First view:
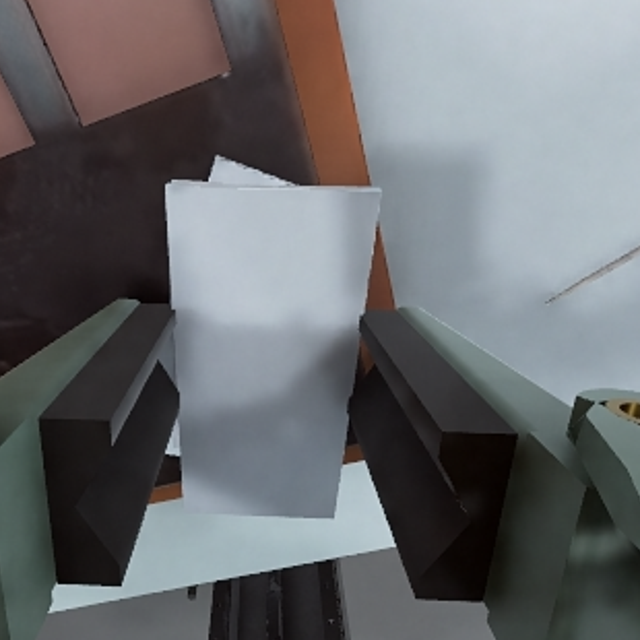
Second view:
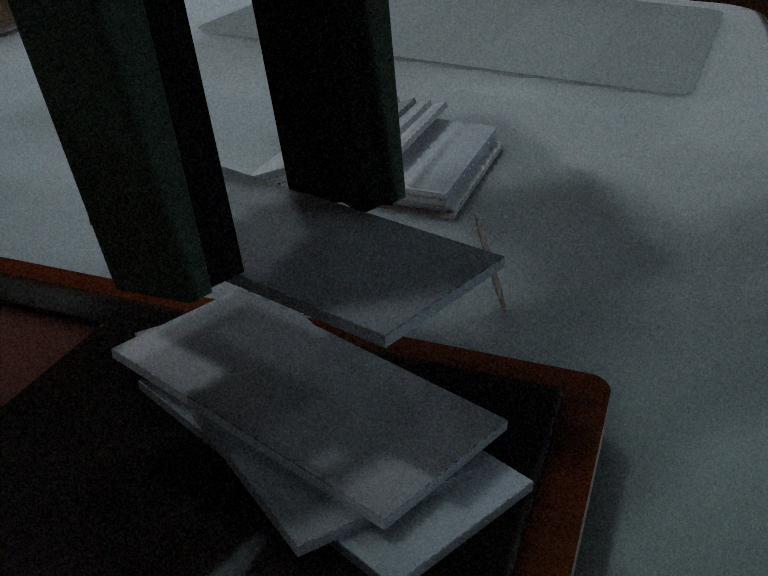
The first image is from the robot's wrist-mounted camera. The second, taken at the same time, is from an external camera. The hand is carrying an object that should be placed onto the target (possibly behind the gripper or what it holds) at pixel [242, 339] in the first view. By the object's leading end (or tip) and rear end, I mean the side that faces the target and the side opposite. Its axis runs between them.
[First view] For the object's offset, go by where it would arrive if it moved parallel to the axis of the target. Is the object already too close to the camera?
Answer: Yes
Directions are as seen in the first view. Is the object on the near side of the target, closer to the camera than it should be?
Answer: Yes
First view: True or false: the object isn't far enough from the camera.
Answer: True
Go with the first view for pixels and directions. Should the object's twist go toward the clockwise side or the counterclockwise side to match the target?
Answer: clockwise
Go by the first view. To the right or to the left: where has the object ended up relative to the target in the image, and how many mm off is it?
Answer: To the right, 5.2 mm
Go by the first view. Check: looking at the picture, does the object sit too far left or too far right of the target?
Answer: Too far right
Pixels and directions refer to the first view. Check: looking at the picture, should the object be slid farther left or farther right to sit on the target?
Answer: Farther left
